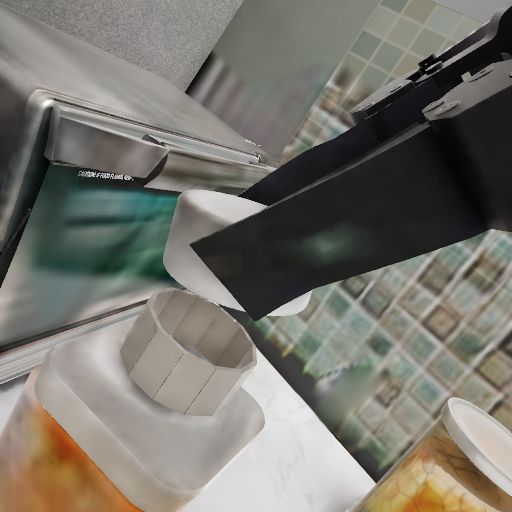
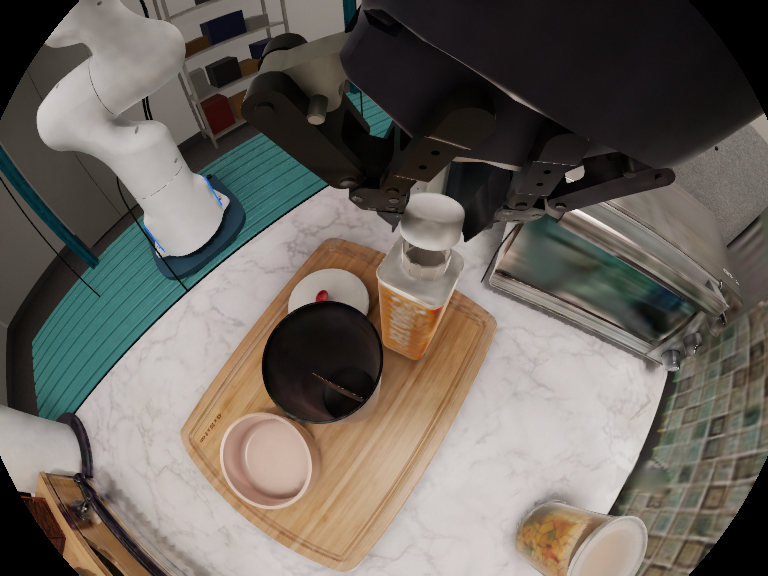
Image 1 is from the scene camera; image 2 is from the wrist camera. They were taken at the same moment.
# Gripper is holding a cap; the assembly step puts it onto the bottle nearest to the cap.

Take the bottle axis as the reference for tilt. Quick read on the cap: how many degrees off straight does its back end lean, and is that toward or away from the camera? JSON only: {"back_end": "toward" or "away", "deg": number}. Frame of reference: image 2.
{"back_end": "away", "deg": 15.0}
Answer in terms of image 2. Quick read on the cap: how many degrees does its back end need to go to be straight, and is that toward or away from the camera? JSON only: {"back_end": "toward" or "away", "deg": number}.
{"back_end": "toward", "deg": 15.0}
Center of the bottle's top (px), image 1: (205, 327)
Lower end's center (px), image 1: (235, 282)
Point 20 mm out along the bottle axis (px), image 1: (241, 274)
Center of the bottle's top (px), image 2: (427, 247)
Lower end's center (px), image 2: (429, 232)
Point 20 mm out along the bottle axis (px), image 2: (430, 229)
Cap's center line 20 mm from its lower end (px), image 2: (434, 207)
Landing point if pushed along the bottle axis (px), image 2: (427, 247)
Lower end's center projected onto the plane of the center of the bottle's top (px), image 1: (204, 327)
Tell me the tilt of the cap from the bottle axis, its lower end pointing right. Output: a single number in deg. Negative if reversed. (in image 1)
+15.0
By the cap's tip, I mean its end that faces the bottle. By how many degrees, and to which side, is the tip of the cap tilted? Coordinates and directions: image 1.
15.0° to the right
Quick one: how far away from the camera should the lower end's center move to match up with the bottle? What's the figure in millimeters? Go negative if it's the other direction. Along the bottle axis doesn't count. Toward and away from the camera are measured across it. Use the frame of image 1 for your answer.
0
